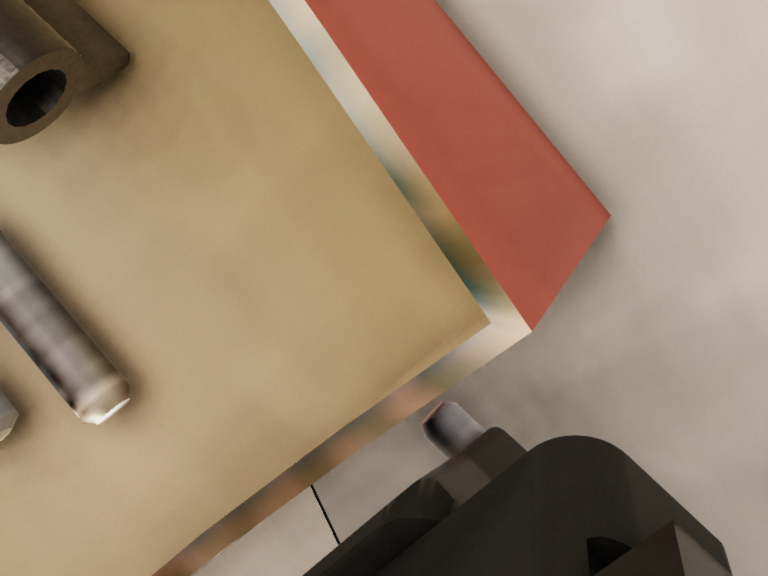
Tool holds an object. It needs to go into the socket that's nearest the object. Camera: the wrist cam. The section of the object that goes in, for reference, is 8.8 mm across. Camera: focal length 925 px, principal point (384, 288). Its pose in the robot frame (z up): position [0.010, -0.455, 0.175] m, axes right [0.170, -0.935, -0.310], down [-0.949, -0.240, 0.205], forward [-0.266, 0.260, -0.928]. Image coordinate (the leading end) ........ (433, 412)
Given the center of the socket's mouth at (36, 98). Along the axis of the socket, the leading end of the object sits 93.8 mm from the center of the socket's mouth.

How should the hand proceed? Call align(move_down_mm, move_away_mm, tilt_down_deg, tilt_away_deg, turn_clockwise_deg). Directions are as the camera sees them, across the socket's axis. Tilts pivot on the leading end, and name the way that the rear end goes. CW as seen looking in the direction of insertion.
align(8.5, -1.7, 0, -7, 0)
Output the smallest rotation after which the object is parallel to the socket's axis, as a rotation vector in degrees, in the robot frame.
[-6, 3, 4]
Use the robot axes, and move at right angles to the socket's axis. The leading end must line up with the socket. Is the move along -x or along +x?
-x
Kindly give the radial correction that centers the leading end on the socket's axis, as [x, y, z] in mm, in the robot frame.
[-6.0, 3.4, 5.3]
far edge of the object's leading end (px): (430, 410)
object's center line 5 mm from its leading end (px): (453, 431)
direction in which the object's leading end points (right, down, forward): [-0.72, -0.70, -0.03]
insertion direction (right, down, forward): [-0.73, -0.68, 0.09]
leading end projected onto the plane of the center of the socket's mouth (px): (72, 69)
